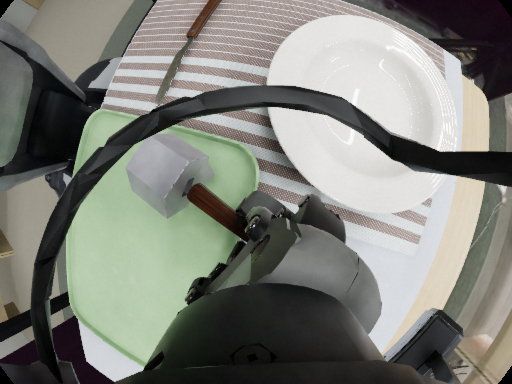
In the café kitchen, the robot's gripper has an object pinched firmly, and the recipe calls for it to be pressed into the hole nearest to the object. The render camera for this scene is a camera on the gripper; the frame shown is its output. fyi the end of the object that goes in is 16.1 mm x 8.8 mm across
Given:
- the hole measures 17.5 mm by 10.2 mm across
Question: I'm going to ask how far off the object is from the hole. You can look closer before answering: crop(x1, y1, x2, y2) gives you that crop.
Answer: crop(160, 150, 260, 250)
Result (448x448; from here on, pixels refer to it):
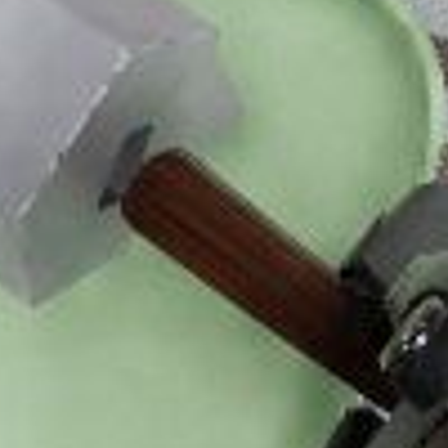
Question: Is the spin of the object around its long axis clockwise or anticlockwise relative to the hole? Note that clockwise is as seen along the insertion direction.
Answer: clockwise
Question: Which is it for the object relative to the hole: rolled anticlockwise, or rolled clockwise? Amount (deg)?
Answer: 9° clockwise
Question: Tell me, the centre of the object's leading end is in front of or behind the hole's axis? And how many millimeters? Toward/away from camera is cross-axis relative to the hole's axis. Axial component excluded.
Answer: Hard to tell from this view: probably between 2 mm in front and 8 mm behind. I'd look again from closer, or from another side.
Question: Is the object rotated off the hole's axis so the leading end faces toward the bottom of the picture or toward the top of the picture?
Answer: up
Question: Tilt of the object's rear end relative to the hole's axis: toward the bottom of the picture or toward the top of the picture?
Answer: down
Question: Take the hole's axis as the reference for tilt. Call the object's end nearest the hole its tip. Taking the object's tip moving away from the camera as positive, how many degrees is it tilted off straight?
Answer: -12°
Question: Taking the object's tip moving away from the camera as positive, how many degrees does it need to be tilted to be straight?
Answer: 12°
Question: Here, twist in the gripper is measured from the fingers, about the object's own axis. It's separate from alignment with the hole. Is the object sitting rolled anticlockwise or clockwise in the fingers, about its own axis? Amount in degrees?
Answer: 7° anticlockwise
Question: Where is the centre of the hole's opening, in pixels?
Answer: (124, 168)
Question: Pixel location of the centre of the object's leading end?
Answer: (140, 174)
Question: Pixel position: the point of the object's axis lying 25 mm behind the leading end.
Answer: (250, 260)
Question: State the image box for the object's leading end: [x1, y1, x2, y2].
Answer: [113, 141, 167, 209]
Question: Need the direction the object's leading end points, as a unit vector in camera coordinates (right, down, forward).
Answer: [-0.79, -0.61, -0.12]
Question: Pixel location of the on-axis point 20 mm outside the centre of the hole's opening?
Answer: (213, 228)
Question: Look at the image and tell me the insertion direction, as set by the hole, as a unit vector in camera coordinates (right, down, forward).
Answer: [-0.84, -0.53, 0.08]
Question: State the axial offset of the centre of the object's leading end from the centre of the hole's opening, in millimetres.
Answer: 3
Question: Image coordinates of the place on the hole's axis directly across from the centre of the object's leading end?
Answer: (139, 178)
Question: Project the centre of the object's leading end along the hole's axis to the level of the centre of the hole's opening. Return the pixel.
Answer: (125, 164)
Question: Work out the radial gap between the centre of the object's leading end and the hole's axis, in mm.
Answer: 1
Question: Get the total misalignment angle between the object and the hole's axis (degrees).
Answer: 13
